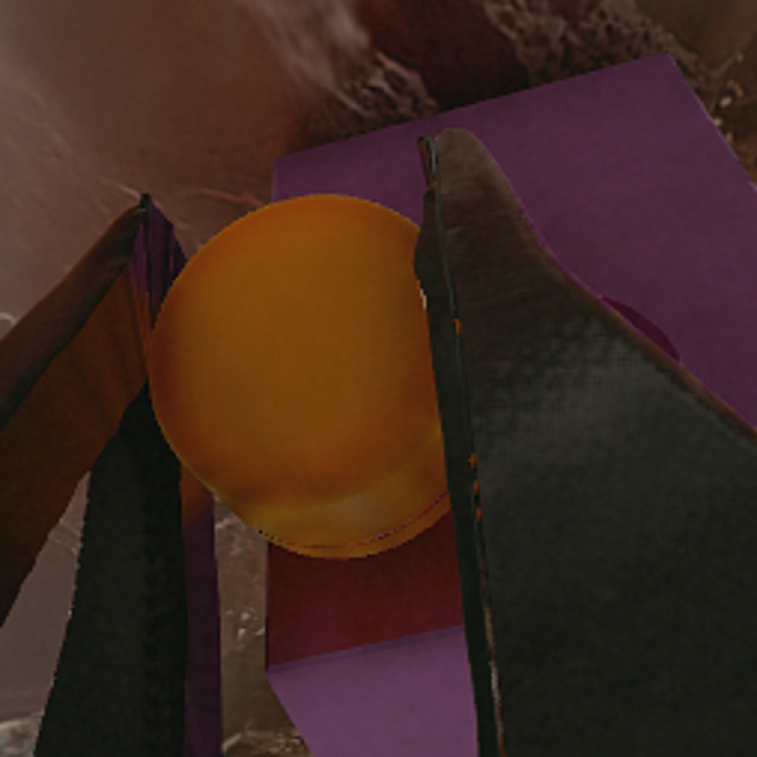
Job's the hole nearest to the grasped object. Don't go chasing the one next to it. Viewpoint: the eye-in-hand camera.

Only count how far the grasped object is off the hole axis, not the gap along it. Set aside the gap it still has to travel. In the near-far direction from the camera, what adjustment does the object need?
Move it farther from the camera.
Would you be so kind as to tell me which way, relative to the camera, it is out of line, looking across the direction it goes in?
Toward the camera
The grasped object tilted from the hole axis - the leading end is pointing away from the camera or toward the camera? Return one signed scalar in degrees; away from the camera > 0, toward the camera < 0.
19
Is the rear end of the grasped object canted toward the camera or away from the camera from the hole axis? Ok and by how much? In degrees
Toward, 19°
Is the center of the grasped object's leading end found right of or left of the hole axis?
Left
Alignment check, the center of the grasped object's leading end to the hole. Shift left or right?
Right
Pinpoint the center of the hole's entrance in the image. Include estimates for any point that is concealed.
x=534, y=395
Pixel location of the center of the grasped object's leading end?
x=346, y=401
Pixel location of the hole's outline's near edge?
x=589, y=516
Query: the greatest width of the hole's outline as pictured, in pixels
300 px
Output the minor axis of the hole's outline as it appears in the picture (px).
234 px
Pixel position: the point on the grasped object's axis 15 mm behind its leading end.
x=304, y=340
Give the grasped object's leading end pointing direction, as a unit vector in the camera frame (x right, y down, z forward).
[0.26, 0.58, 0.77]
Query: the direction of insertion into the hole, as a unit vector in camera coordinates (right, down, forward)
[0.29, 0.81, 0.52]
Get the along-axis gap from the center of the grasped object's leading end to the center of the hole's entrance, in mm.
9.3 mm
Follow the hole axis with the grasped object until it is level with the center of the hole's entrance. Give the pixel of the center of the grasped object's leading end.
x=371, y=459
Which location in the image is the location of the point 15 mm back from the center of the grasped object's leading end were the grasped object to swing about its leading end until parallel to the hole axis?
x=301, y=295
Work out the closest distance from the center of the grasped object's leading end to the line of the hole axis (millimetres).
18.7 mm
